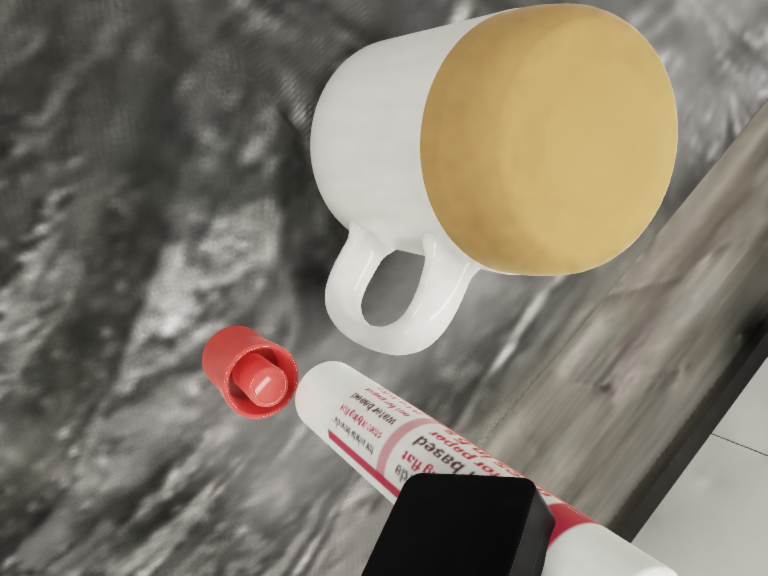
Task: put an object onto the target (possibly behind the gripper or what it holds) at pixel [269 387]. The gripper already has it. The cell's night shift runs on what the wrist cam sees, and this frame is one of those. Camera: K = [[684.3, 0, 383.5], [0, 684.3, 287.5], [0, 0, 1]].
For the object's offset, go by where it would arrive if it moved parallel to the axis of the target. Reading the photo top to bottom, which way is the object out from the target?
Toward the bottom
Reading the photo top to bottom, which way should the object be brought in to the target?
Toward the top
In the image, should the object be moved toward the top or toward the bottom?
Top
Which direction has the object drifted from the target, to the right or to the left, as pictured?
It has drifted to the right.
